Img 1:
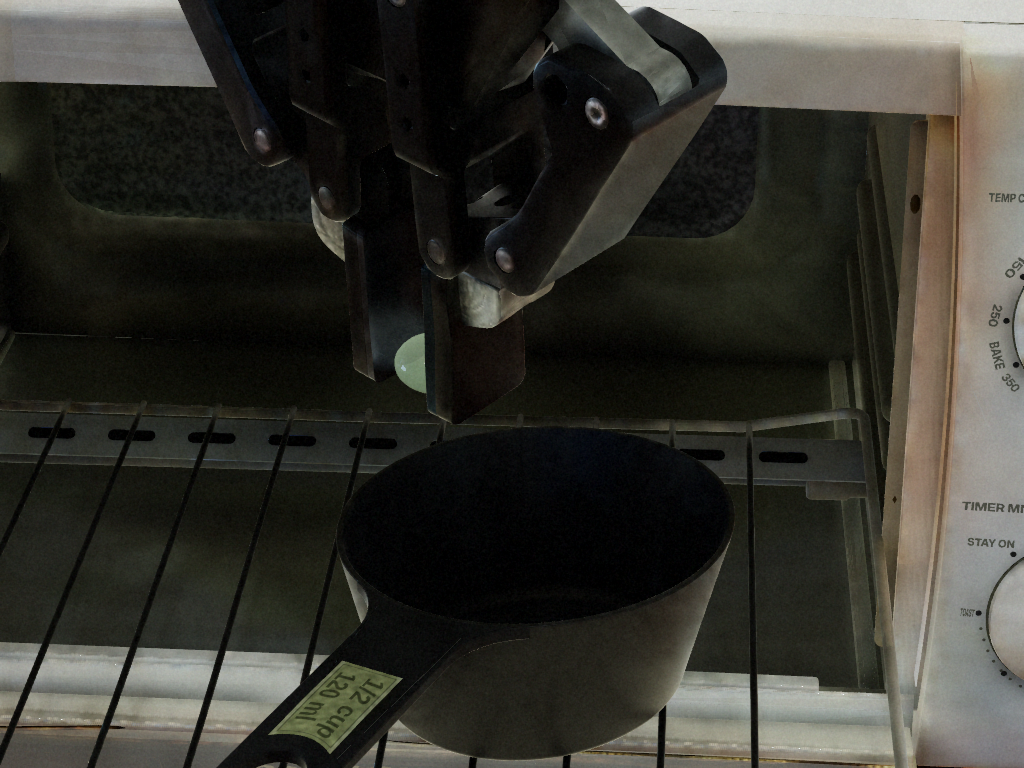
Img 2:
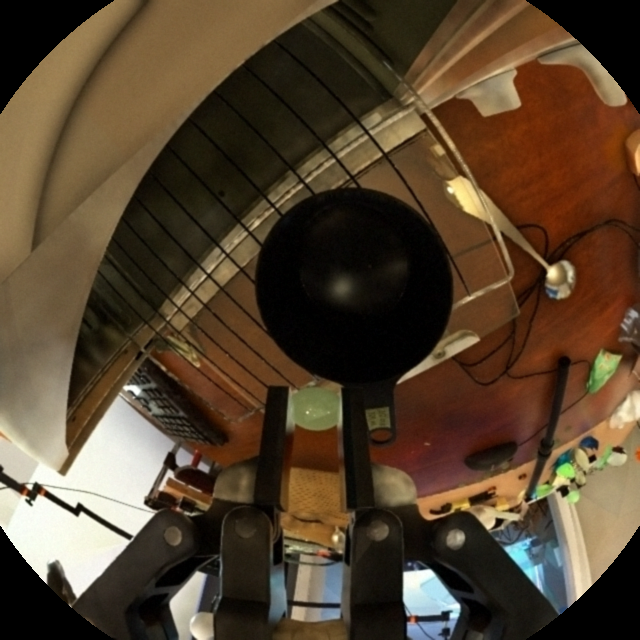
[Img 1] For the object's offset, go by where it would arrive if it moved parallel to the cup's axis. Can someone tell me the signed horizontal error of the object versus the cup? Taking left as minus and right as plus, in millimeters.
-20.9 mm

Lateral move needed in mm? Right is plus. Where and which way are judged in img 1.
20.9 mm

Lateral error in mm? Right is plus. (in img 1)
-20.9 mm

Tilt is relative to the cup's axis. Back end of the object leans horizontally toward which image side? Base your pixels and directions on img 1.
Right

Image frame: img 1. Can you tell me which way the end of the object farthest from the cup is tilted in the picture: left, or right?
Right

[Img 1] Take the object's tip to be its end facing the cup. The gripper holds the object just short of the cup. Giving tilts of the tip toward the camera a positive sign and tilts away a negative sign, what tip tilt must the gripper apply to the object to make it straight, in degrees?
+3°

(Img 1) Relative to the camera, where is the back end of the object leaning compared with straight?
Toward the camera

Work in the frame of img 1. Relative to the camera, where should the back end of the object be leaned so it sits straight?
Away from the camera

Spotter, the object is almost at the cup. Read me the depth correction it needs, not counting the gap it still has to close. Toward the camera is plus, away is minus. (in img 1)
-4.0 mm

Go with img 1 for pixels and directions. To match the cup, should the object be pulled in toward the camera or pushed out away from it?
Pushed out
